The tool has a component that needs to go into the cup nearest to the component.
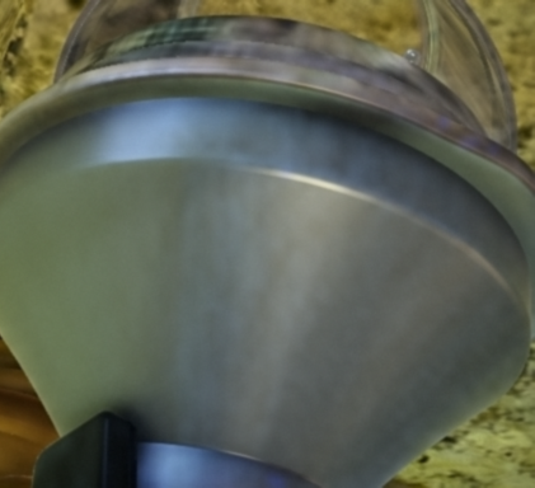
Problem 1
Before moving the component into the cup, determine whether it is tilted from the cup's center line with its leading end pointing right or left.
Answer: left

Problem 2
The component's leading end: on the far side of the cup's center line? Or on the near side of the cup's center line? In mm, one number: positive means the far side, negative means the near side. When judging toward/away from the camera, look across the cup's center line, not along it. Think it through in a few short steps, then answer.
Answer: Leading end at (257, 207), cup at (267, 167)
Gap along the axis ≈ 22.5 mm
Pushed straight in, it lands at (268, 166)
Its miss has a component of 0.8 px to the near side
Scale that way ≈ 2.96 px/mm
Offset = 0.8 / 2.96 = 0.3 mm
=> -0.3

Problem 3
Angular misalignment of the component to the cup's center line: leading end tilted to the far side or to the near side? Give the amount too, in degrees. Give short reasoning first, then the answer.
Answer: If it were straight, the component would be seen about 34° from end-on
It's seen about 51° from end-on
Its tail end leans 51 - 34 = 17° to the far side, so its leading end points to the near side
=> 17° to the near side
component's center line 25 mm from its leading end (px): (243, 285)
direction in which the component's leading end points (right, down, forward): [0.18, -0.80, 0.57]
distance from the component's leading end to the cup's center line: 0.5 mm
